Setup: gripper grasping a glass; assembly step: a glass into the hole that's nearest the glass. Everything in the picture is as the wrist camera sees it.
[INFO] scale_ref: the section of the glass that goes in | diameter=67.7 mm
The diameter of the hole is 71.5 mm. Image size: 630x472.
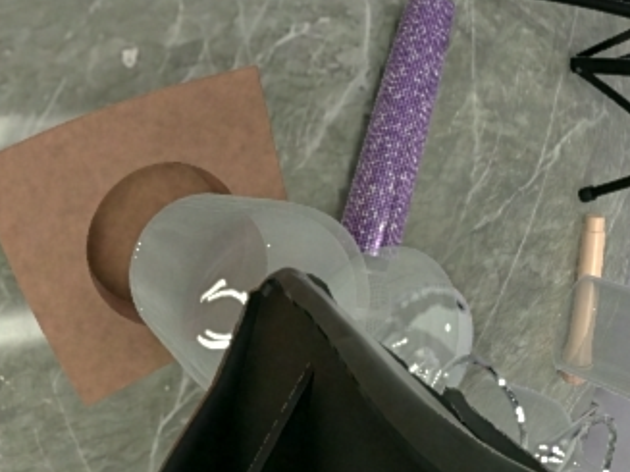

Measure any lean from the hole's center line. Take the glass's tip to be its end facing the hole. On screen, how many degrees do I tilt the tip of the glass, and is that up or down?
3°, up
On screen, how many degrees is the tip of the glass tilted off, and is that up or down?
3°, down
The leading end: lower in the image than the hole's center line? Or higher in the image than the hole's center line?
lower
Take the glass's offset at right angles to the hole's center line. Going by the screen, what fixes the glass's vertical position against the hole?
Bring it higher
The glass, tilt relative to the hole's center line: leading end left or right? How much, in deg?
left, 4 deg
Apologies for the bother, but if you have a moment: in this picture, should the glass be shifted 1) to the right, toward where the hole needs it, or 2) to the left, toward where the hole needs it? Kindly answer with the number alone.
2
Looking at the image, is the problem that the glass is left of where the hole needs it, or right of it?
It's right of it.
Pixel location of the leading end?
(204, 271)
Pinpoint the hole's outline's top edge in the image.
(160, 162)
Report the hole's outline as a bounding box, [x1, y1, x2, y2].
[86, 162, 245, 326]
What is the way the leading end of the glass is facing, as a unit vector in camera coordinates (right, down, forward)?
[-0.65, -0.27, 0.71]
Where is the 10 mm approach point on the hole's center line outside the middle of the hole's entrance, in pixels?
(174, 252)
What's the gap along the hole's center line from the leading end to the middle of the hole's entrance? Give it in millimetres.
Can't tell exactly at this size: roughly 1 to 21 mm. A closer look would help.
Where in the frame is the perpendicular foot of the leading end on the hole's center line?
(171, 248)
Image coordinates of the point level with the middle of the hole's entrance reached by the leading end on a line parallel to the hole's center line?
(202, 269)
